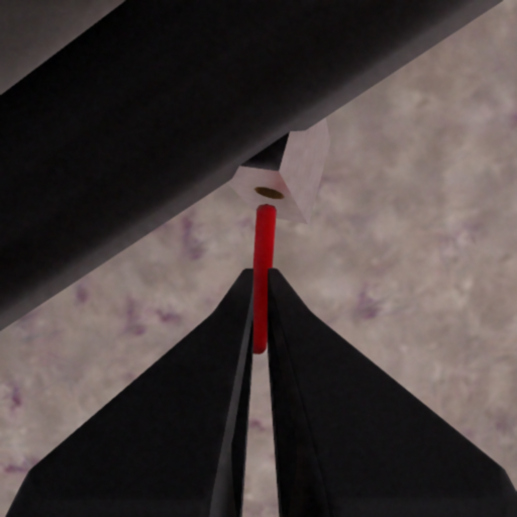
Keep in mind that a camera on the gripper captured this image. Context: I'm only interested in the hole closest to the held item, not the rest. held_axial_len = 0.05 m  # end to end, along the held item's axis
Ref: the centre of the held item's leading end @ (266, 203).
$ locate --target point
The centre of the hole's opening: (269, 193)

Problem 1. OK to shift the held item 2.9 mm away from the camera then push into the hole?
Not yet. That move goes the wrong way. Tilt the held item's rear end 12° left and 15° toward the camera, pivoting on its leading end. Move the held item 2.9 mm toward the camera. Then guide it straight in.
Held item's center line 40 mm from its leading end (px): (258, 325)
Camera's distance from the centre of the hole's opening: 10.1 cm
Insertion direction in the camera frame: [0.27, -0.96, 0.10]
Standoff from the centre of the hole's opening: 2.6 mm
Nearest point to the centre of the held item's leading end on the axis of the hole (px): (267, 201)
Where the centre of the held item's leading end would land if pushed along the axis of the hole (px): (269, 196)
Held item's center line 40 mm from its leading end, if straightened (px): (231, 328)
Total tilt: 19°
